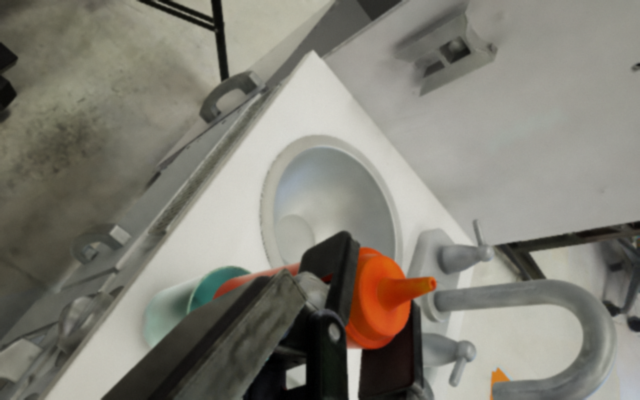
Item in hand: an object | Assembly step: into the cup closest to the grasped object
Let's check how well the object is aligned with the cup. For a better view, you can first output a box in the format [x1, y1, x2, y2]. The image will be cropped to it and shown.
[80, 30, 450, 400]
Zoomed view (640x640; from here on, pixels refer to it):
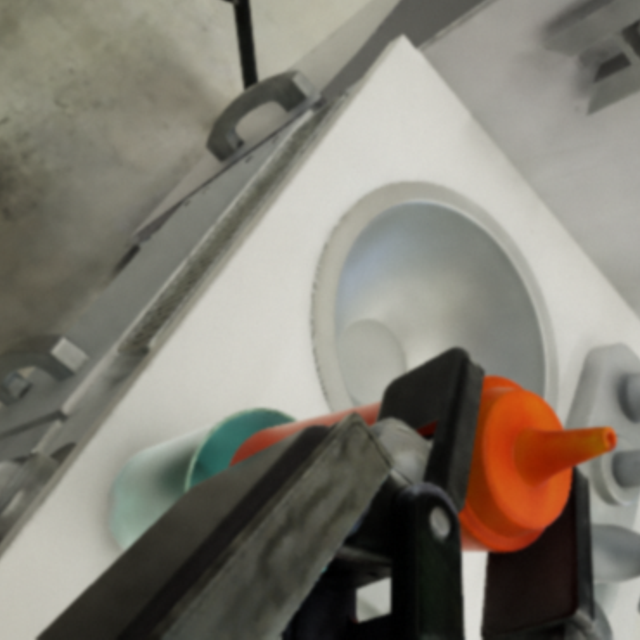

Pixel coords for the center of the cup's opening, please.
x=264, y=491

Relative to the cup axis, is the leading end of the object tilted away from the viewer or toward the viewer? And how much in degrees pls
toward, 1°

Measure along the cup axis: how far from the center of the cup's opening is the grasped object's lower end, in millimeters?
4 mm

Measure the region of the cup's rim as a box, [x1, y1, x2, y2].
[189, 411, 328, 576]

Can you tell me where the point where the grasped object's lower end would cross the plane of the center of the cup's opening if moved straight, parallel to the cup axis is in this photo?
x=270, y=489

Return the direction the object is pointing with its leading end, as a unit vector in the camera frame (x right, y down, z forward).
[-0.67, 0.25, 0.70]

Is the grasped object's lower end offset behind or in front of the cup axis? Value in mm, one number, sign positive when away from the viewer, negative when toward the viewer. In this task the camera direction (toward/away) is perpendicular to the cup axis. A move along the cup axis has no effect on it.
2

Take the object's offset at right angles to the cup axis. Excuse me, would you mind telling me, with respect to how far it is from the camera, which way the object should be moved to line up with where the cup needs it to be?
Nearer the camera

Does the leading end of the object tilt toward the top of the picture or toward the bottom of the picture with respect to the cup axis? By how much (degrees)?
down, 1°

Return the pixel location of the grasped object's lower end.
x=277, y=488

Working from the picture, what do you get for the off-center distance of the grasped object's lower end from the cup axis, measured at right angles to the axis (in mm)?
2 mm
